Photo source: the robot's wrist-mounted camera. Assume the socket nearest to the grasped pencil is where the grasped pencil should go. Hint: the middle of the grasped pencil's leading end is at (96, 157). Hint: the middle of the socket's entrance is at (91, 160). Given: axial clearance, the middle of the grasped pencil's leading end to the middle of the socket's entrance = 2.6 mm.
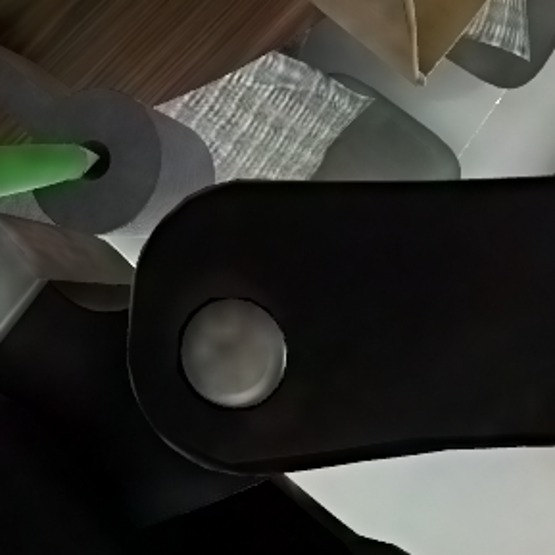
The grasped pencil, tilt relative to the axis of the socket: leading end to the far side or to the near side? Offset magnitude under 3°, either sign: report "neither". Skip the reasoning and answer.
far side
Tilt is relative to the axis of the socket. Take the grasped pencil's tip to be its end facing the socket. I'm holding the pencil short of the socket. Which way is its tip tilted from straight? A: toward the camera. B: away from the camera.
B
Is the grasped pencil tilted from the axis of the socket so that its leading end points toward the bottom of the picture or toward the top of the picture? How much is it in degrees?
6° up
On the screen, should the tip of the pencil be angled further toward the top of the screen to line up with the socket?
No
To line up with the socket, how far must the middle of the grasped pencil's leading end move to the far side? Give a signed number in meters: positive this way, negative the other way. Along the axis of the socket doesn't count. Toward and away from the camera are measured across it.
+0.003
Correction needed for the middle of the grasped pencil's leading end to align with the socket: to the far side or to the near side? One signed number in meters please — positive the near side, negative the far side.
-0.003
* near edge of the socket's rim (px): (109, 165)
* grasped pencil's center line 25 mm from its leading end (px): (70, 161)
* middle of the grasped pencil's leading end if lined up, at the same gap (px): (87, 159)
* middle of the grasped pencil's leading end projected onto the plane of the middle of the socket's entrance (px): (100, 158)
